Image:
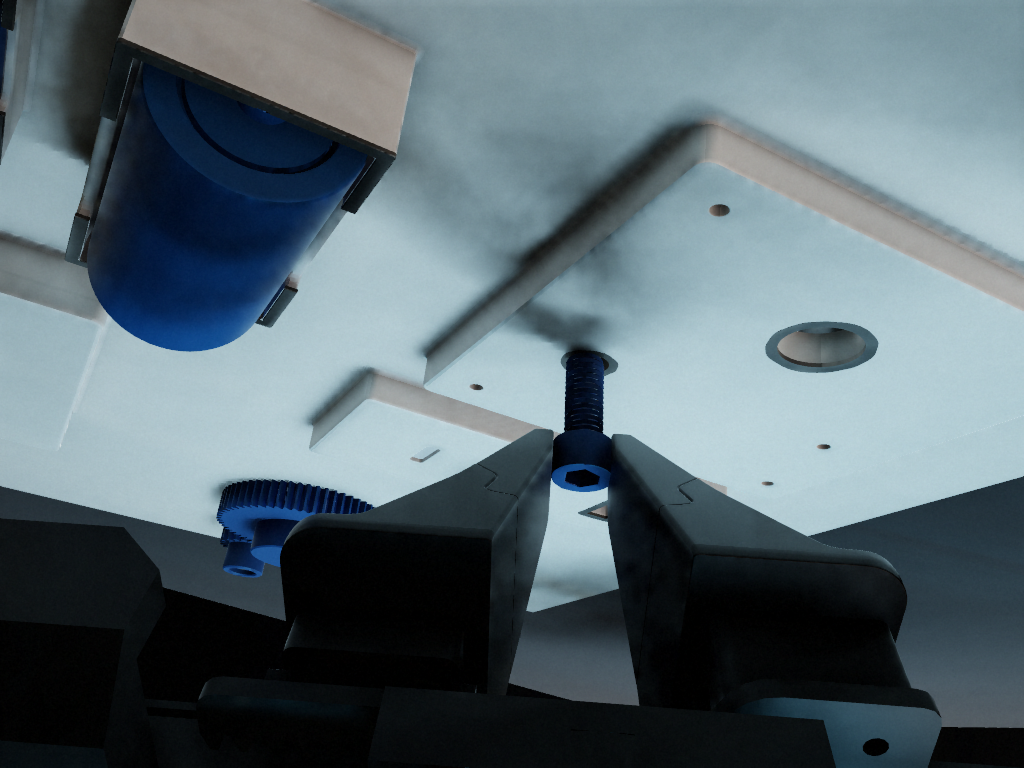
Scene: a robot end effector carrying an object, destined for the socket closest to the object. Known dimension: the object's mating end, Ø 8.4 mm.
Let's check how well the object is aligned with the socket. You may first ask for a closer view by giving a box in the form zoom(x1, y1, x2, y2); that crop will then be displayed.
zoom(460, 280, 690, 510)
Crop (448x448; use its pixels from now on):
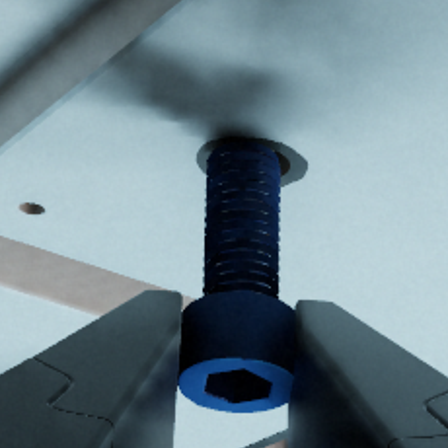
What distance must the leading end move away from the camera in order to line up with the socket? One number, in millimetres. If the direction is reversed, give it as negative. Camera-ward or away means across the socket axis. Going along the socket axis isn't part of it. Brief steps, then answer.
Leading end at (243, 161), socket at (251, 163)
Gap along the axis ≈ 1.8 mm
Pushed straight in, it lands at (245, 147)
Its miss has a component of 15.3 px toward the camera
Scale that way ≈ 4.03 px/mm
Offset = 15.3 / 4.03 = 3.8 mm
Final answer: 3.8
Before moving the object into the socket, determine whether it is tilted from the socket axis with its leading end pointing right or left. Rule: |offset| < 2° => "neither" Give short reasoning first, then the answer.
Leading end at (243, 161)
20 mm back along its center line: (239, 319)
If it were straight, that would be at (228, 328)
The difference has a component of 10.0 px right
At about 9.43 px/mm, that's 10.0 / 9.43 = 1.1 mm
Its rear end leans asin(1.1 / 20) = 3° that way, so its leading end points left
Final answer: Left
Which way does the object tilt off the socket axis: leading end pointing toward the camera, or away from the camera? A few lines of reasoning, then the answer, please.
Leading end at (243, 161)
20 mm back along its center line: (239, 319)
If it were straight, that would be at (228, 328)
The difference has a component of 8.3 px toward the camera
At about 3.52 px/mm, that's 8.3 / 3.52 = 2.4 mm
Its rear end leans asin(2.4 / 20) = 7° that way, so its leading end points away from the camera
Final answer: Away
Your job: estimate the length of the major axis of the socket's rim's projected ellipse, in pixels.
77
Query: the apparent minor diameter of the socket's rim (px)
34
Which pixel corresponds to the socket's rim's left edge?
(212, 159)
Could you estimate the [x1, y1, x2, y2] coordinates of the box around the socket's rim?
[213, 145, 290, 180]
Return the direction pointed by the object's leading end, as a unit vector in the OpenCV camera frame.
[0.06, -0.84, 0.53]
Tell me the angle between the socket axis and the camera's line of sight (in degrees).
63
